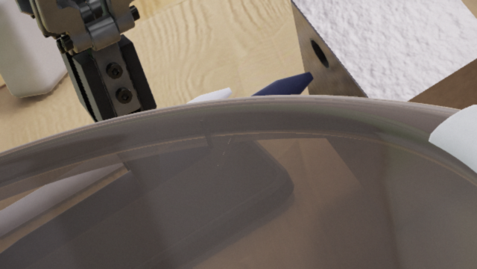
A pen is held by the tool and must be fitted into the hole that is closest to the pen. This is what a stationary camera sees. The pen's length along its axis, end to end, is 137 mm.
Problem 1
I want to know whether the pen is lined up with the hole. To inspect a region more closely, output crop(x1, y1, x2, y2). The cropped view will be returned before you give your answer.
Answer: crop(270, 0, 370, 100)
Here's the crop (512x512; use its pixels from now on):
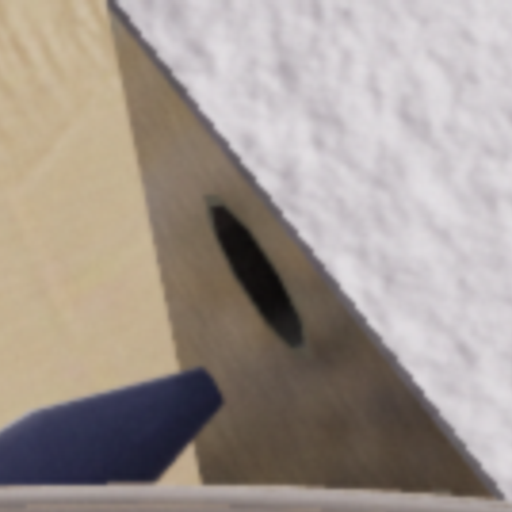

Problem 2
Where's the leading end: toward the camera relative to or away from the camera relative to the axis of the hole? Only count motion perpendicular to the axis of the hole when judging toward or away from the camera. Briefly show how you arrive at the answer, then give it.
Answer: Leading end at [211, 385], hole at [257, 276]
Gap along the axis ≈ 6.7 mm
Pushed straight in, it lands at [288, 338]
Its miss has a component of 6.2 px away from the camera
Scale that way ≈ 2.89 px/mm
Offset = 6.2 / 2.89 = 2.1 mm
So: away
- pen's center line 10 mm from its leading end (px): [98, 455]
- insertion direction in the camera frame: [0.84, -0.51, 0.15]
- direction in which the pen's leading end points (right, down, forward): [0.84, -0.52, 0.15]
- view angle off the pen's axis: 78 degrees
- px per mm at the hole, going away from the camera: 2.9
